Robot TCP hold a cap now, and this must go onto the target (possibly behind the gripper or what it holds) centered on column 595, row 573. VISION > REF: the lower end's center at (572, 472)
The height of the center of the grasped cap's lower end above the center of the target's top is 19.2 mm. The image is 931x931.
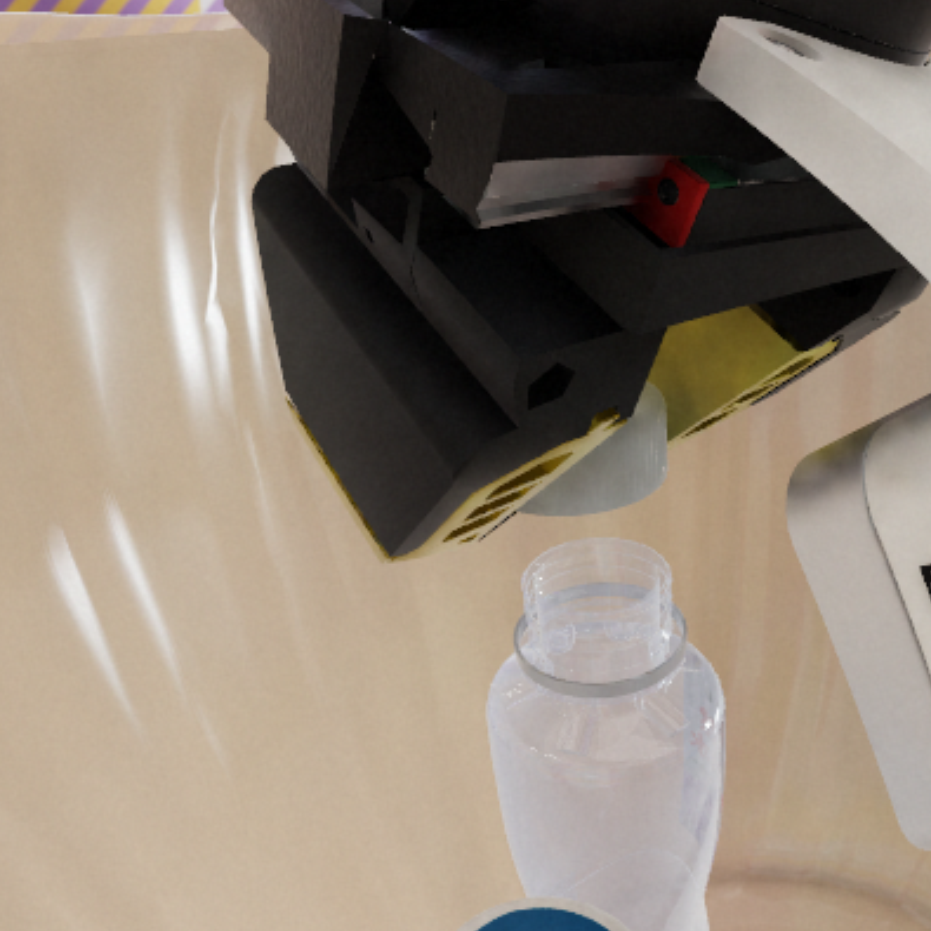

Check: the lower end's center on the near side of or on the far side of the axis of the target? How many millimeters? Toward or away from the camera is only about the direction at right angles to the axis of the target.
4.5 mm to the far side

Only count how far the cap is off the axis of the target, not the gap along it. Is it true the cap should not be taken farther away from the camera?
Yes

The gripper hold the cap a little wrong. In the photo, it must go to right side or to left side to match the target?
Right side

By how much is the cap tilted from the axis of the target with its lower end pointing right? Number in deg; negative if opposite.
-1

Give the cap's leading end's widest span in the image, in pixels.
190

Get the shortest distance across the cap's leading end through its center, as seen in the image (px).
79

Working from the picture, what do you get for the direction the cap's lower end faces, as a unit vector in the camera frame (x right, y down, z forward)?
[0.07, 0.88, 0.48]

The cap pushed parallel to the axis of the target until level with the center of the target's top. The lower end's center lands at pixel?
(579, 562)
